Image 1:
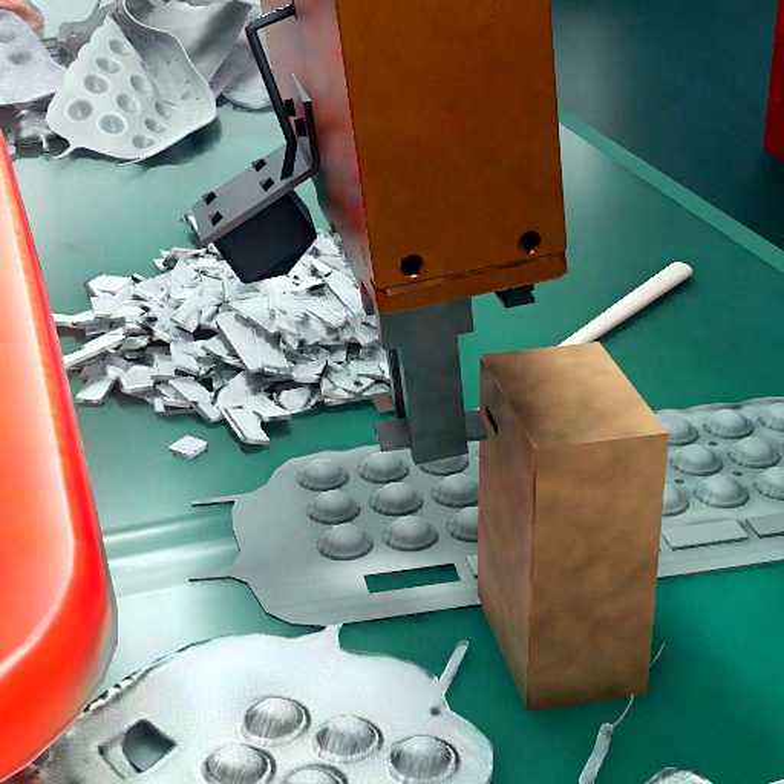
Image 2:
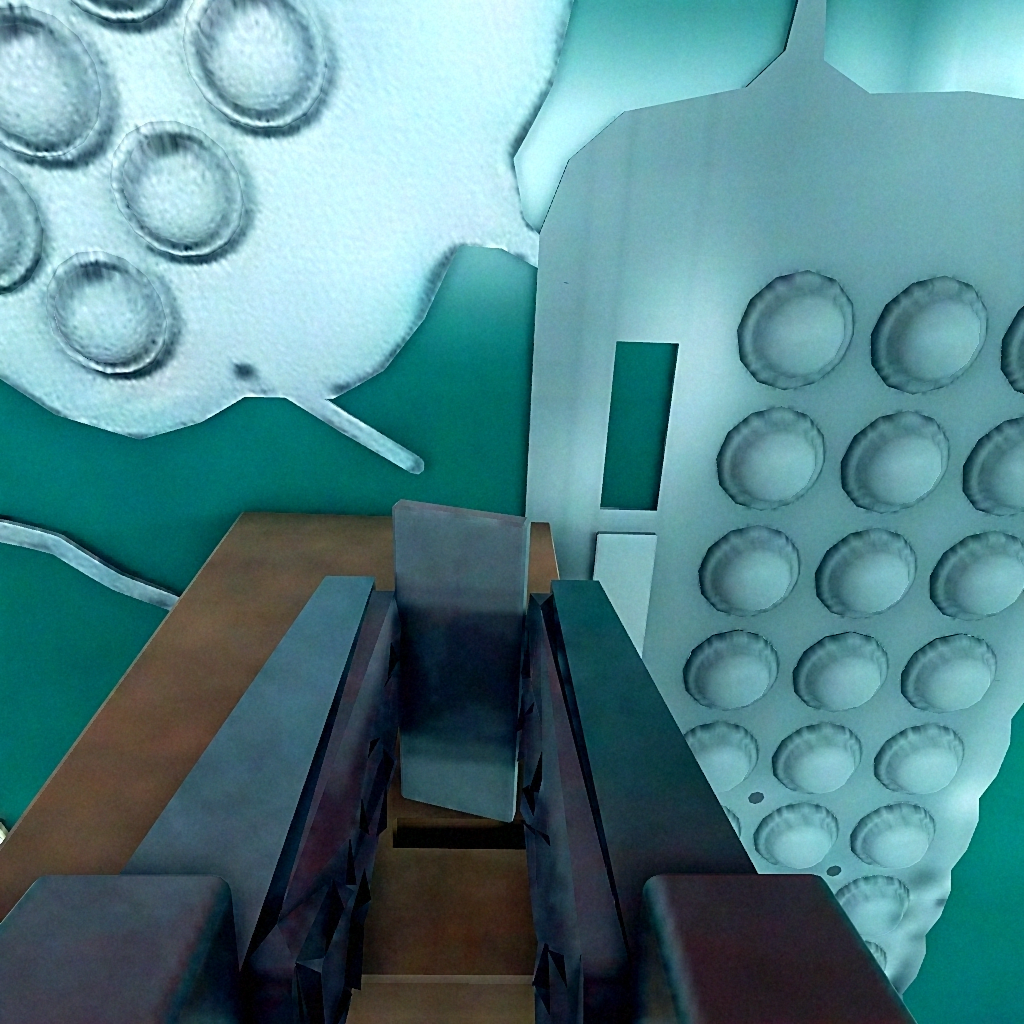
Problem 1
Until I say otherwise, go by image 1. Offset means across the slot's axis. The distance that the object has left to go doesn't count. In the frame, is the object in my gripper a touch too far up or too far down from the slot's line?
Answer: down

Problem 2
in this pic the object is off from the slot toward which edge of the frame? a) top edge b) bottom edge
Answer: b

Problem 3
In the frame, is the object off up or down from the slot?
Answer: down
